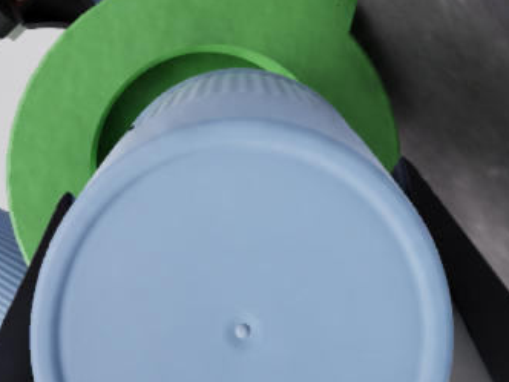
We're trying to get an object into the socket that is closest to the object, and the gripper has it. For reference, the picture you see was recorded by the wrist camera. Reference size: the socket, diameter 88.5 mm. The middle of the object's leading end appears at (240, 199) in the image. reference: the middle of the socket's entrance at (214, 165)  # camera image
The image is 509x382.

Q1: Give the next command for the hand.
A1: Tilt the object's tail end 8.5 degrees right, pivoting on its leading end. Shift the object 5 mm left and 8 mm up in the image. Then push it straight in.
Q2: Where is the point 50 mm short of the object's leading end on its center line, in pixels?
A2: (241, 234)
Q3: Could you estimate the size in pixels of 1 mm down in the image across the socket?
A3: 2.8
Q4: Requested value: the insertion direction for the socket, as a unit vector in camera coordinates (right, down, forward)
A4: [-0.16, 0.09, 0.98]
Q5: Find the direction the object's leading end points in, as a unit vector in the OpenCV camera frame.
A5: [-0.02, 0.07, 1.00]
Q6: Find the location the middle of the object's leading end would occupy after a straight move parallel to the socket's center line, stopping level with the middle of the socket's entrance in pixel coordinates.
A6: (228, 188)
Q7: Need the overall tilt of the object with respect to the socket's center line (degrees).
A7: 8.6 degrees
